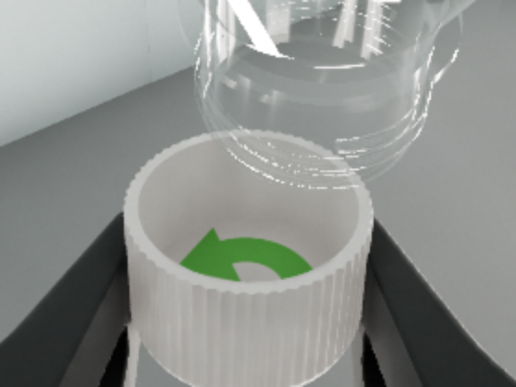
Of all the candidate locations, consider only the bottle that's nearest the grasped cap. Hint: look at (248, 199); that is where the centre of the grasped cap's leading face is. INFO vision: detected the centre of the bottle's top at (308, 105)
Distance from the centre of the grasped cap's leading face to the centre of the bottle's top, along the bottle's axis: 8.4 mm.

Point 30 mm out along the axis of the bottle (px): (295, 240)
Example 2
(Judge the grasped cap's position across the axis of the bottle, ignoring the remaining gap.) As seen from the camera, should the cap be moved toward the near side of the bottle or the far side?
far
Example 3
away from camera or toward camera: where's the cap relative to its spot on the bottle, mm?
toward camera, 9 mm
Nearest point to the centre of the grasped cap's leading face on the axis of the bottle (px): (304, 148)
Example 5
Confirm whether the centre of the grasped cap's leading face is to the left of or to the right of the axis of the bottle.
Left
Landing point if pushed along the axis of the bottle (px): (250, 156)
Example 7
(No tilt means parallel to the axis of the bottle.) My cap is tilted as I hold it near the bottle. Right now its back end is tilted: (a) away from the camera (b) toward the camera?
b
